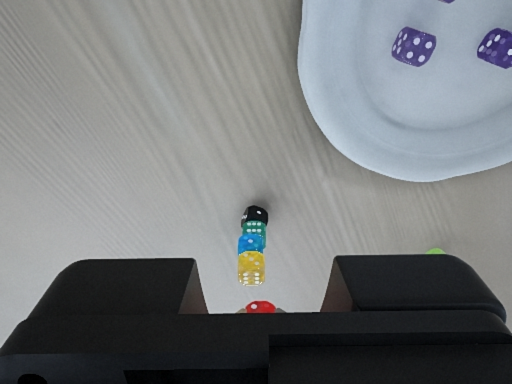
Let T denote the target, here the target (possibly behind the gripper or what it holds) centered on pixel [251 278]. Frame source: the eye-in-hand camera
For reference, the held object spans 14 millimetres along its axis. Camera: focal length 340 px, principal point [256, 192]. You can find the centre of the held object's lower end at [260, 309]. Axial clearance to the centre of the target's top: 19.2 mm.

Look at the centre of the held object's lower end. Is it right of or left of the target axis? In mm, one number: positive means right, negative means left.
+4.4
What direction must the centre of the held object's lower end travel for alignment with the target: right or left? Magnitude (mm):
left, 4.4 mm
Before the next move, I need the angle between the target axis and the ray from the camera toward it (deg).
49°
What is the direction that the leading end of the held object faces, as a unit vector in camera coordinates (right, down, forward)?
[-0.01, -0.50, 0.86]
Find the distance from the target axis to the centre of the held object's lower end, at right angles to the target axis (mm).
4.4 mm
